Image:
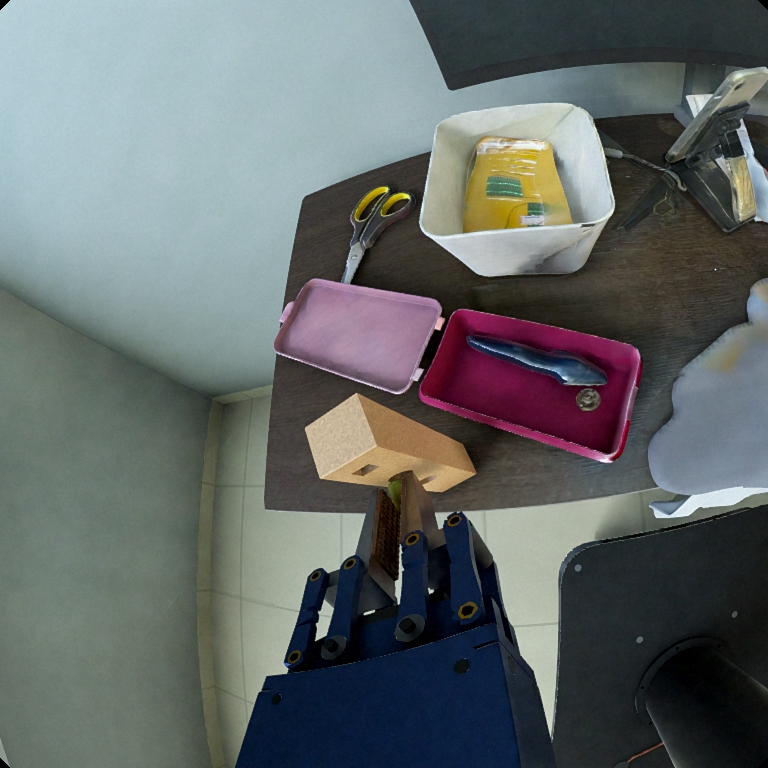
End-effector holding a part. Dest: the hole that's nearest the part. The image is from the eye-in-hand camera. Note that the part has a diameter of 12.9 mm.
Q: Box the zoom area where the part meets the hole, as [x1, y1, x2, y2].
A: [350, 430, 450, 530]
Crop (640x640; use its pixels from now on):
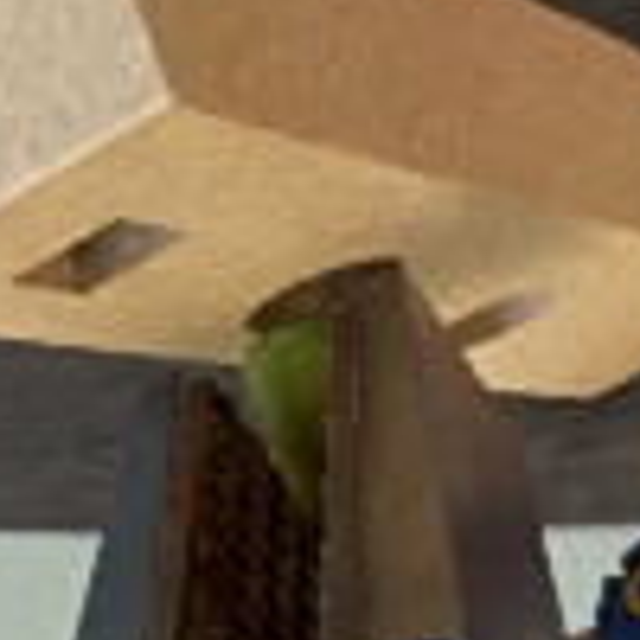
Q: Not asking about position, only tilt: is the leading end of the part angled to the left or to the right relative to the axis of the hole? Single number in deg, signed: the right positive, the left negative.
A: 0.6
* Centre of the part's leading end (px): [304, 333]
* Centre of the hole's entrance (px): [325, 296]
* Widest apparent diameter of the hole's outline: 174 px
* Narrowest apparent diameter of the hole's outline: 46 px
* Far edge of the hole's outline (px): [333, 317]
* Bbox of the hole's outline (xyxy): [242, 257, 406, 334]
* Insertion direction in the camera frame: [-0.35, -0.80, 0.49]
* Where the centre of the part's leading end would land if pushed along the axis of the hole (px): [299, 319]
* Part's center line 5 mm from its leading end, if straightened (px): [325, 383]
